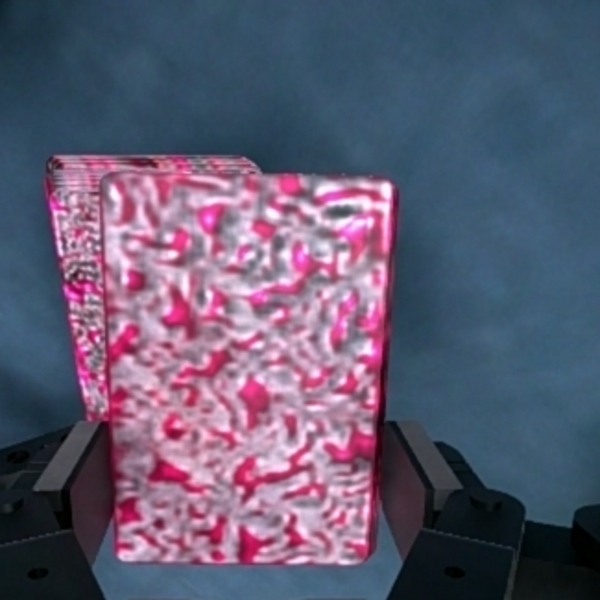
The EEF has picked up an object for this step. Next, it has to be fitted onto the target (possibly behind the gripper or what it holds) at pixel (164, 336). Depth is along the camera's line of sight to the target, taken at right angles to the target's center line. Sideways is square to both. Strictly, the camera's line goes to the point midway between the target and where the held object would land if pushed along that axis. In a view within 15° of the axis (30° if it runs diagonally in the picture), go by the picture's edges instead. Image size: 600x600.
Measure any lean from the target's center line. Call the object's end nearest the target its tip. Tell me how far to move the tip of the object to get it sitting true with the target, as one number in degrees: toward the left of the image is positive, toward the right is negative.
-3°
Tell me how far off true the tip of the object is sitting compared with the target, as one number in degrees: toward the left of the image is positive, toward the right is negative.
3°
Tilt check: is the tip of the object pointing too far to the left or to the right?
left
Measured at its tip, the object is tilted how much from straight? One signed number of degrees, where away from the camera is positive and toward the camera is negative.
+15°
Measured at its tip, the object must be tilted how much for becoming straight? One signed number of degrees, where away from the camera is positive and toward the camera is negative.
-15°
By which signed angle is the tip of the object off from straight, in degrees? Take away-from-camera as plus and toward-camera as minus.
+15°
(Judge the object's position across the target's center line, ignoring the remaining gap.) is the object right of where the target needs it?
yes
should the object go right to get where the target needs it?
no
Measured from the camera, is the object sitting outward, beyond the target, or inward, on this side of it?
Inward
